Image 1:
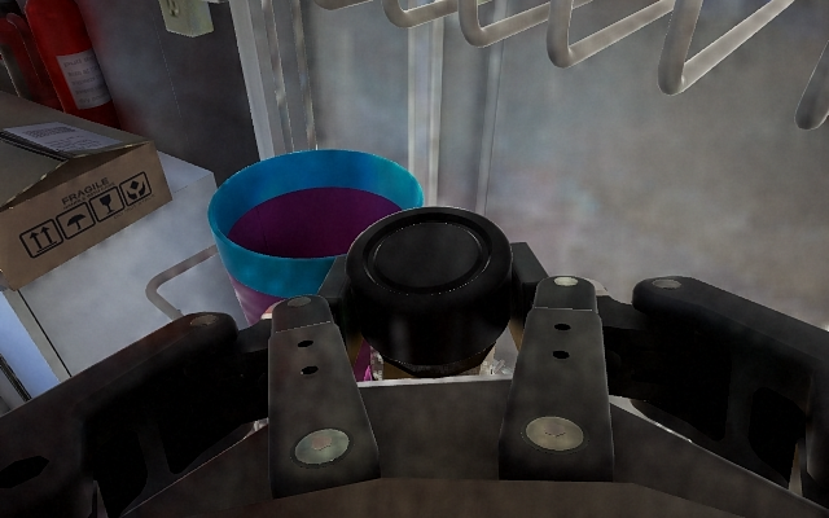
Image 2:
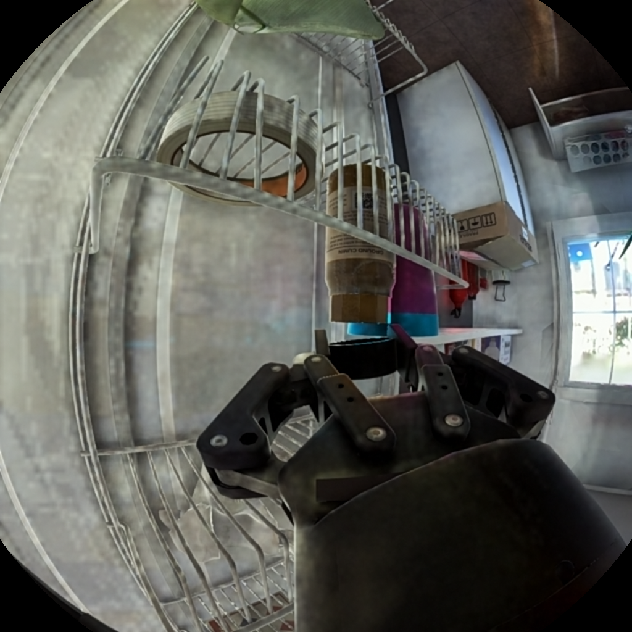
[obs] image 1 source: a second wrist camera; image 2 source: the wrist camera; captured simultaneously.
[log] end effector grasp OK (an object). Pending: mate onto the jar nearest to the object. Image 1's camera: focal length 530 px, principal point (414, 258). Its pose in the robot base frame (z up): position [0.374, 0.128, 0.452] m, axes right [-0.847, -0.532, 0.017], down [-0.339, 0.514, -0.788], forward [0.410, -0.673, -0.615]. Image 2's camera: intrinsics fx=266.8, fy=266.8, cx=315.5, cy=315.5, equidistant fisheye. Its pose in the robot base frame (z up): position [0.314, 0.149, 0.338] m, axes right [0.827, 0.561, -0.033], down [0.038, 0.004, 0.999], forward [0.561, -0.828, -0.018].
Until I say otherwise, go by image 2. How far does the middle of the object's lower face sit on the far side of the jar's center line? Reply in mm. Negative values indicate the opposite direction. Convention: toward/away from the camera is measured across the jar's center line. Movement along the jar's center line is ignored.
-2.1
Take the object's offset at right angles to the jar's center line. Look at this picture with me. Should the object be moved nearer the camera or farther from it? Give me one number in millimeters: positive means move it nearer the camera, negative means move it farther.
-2.1 mm
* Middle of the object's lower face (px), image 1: (433, 305)
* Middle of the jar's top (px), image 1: (432, 327)
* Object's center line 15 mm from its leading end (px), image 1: (428, 264)
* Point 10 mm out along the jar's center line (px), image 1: (433, 302)
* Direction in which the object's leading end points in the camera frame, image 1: [0.11, 0.77, 0.63]
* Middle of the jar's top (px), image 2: (359, 323)
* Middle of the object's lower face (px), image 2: (360, 341)
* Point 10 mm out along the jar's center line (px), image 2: (359, 339)
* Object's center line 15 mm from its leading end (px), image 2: (362, 365)
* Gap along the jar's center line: 11.0 mm
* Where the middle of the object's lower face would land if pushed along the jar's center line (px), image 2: (360, 323)
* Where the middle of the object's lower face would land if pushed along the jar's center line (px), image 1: (432, 332)
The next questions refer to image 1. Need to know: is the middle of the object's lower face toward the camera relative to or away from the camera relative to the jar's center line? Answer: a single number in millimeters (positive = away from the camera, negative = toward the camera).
-2.1
